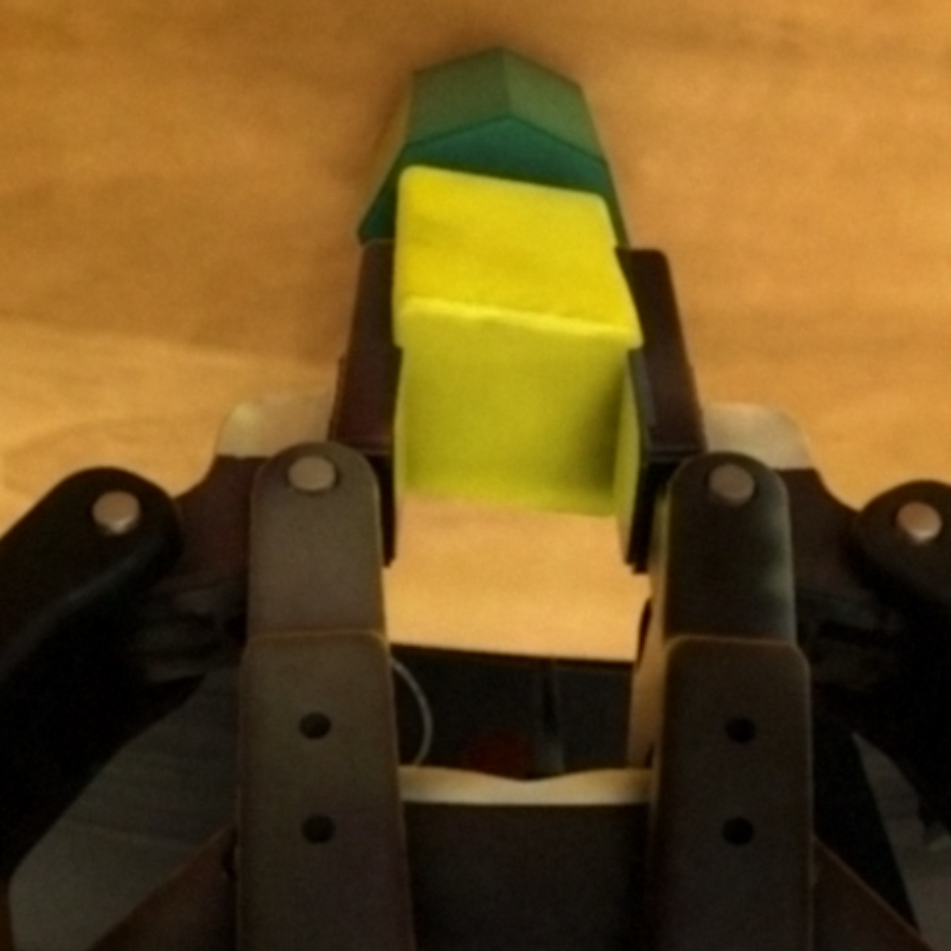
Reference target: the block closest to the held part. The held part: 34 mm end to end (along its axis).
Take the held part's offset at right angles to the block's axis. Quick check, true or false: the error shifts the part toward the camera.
False

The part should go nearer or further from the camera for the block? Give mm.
Nearer, 1.9 mm.

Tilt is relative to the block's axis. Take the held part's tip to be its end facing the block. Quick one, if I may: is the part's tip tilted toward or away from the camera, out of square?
Toward

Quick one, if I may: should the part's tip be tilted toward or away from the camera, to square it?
Away

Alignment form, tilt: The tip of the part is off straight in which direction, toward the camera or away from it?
The tip is off straight by 5° toward the camera.
